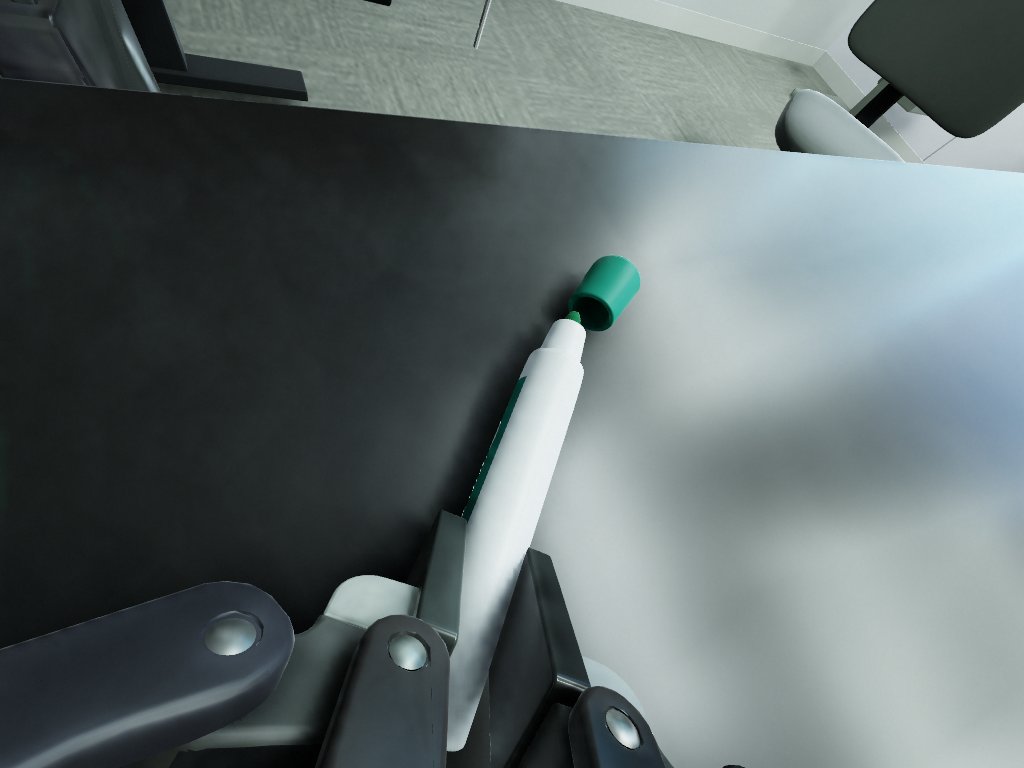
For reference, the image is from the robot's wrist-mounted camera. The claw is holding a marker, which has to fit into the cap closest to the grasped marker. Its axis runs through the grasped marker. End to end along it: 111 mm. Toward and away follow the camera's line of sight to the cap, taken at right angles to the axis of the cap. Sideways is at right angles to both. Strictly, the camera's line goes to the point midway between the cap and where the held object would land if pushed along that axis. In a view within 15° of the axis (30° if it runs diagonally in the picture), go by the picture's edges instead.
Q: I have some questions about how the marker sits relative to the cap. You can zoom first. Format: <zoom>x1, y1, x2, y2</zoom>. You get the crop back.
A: <zoom>430, 230, 610, 410</zoom>
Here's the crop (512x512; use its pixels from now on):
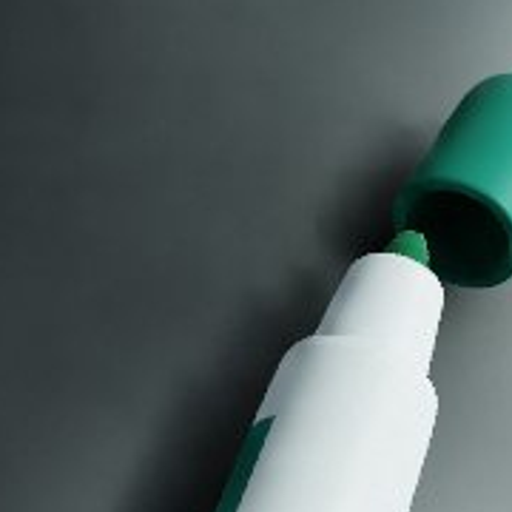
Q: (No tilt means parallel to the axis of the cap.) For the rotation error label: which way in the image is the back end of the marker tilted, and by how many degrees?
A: Right, 15°
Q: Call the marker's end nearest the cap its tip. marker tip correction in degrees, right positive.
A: 15
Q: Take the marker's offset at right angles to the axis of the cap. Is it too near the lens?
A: Yes
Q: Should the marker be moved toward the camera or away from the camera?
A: away from the camera
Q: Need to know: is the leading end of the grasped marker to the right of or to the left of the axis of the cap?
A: Left
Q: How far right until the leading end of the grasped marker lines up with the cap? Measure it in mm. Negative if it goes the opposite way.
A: 4
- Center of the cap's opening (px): [455, 236]
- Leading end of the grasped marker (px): [412, 238]
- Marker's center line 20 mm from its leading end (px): [361, 376]
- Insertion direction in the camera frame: [0.55, -0.67, 0.51]
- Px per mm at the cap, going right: 8.4
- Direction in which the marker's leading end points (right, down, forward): [0.34, -0.82, 0.46]
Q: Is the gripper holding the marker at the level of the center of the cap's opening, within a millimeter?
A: No
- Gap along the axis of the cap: 6 mm
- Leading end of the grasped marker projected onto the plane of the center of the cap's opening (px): [437, 207]
